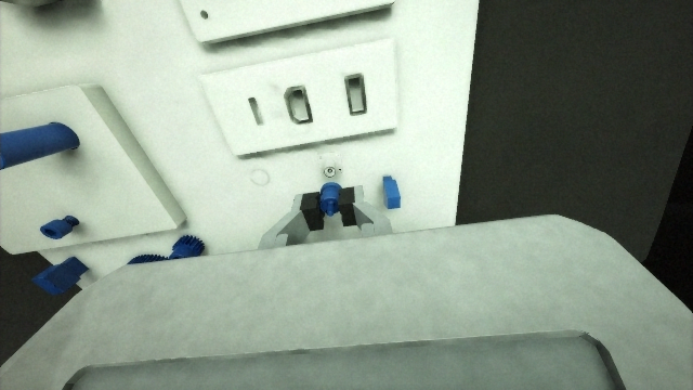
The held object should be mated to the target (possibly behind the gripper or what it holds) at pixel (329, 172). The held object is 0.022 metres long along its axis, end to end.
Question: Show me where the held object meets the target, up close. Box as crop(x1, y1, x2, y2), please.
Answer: crop(290, 130, 400, 240)
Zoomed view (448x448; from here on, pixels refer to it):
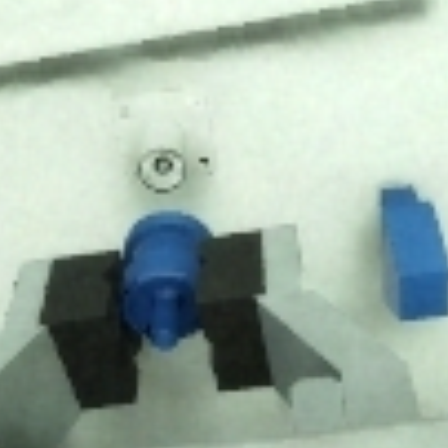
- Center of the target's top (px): x=162, y=170
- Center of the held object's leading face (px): x=170, y=246
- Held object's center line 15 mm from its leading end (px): x=166, y=307
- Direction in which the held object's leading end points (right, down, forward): [-0.01, -0.62, 0.78]
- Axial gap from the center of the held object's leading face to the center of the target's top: 15.8 mm
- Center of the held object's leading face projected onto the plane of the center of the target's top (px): x=172, y=203
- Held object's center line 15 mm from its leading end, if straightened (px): x=168, y=295
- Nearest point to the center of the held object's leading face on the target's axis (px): x=159, y=211
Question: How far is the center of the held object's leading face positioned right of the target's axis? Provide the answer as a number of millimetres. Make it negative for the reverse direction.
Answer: +2.2
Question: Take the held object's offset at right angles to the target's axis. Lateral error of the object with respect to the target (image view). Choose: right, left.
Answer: Right
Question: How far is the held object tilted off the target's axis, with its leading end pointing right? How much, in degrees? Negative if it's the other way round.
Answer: 0
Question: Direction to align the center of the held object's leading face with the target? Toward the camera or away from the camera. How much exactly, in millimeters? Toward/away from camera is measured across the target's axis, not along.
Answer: Toward, 6.2 mm
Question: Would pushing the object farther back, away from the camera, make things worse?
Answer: Yes
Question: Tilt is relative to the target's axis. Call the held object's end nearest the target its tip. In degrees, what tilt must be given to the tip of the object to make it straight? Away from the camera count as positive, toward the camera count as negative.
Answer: +8°
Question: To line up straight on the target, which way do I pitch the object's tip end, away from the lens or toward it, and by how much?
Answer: Away from the lens, 8°
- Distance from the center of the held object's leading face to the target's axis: 6.5 mm
